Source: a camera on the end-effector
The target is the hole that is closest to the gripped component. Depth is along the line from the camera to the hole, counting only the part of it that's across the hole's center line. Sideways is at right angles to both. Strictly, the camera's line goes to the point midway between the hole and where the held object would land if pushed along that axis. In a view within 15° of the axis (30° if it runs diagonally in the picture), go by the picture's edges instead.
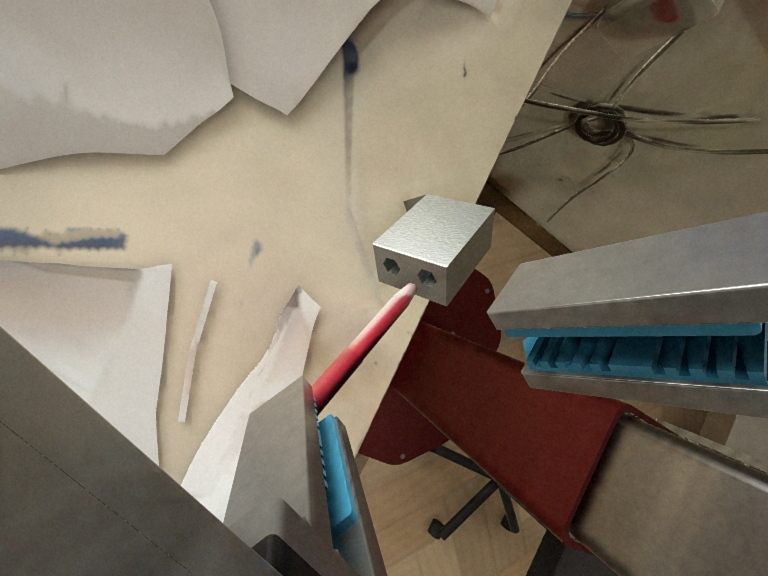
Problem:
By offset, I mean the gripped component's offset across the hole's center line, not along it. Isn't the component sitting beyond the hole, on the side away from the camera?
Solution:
Yes
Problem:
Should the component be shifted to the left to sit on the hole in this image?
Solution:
No
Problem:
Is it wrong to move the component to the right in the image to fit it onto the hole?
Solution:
No
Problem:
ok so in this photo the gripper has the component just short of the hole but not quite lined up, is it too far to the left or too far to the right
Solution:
too far to the left
